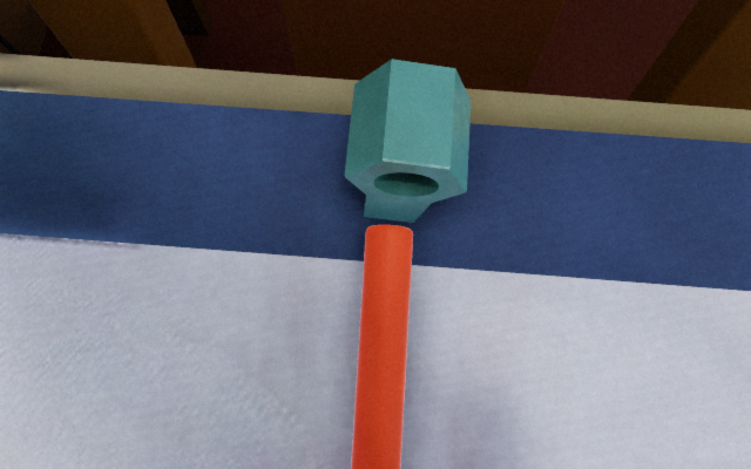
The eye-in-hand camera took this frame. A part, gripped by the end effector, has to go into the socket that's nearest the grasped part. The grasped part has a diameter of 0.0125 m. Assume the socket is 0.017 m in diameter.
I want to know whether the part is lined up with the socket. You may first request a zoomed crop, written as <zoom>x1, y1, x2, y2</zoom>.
<zoom>280, 80, 560, 360</zoom>
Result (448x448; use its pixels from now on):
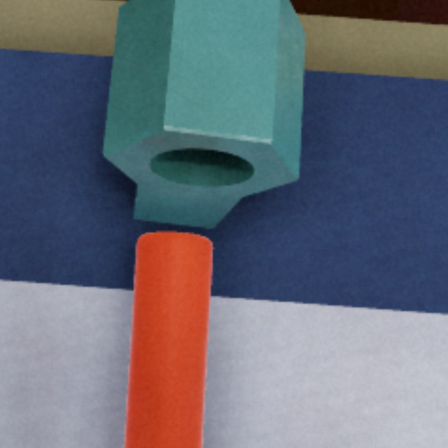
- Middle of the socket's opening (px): [201, 168]
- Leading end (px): [175, 238]
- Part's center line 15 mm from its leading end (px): [169, 328]
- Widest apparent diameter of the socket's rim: 105 px
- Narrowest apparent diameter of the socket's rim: 37 px
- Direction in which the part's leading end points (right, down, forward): [0.06, -0.98, 0.17]
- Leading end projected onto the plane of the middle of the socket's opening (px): [180, 178]
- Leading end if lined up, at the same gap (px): [196, 230]
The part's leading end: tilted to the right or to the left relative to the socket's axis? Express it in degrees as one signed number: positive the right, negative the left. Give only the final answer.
-1
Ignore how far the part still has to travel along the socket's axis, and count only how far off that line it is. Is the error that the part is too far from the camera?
Yes
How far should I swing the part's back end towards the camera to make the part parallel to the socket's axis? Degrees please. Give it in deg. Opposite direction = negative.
5
